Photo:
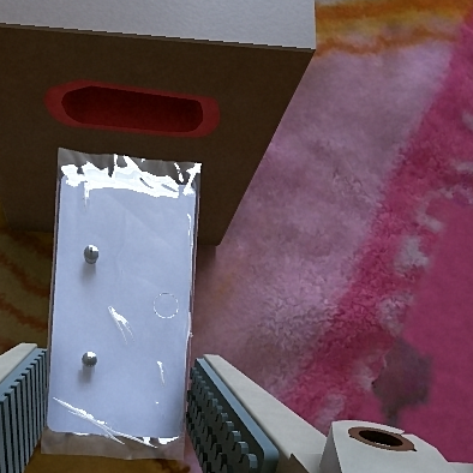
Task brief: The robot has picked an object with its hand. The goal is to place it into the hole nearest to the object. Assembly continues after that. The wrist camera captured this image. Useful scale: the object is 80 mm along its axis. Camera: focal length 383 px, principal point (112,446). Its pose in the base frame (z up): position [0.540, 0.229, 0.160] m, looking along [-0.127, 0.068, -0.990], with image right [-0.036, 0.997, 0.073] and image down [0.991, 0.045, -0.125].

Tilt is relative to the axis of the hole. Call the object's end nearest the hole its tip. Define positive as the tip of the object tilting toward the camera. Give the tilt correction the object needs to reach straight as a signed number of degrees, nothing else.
-7

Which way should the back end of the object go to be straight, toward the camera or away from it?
Toward the camera, by 7°.

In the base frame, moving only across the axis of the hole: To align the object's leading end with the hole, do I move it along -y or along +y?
+y

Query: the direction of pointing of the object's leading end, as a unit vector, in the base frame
[-0.99, 0.02, 0.13]

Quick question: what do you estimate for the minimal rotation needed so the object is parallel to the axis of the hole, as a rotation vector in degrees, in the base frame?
[0, -7, 1]

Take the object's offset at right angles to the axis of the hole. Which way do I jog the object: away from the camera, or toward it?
away

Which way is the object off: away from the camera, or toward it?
toward

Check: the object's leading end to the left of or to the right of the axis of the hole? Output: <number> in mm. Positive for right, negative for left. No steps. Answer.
-0.3

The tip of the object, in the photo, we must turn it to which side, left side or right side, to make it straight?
left

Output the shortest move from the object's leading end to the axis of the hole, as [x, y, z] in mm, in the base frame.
[0.0, 1.0, -7.1]
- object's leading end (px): (130,155)
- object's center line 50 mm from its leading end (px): (118,343)
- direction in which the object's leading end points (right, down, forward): [0.06, -1.00, 0.00]
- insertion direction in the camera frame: [0.04, -0.99, 0.13]
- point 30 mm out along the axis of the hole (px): (130,204)
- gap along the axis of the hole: 21.8 mm
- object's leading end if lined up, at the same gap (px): (131,177)
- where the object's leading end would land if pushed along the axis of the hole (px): (133,84)
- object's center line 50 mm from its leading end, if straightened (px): (124,335)
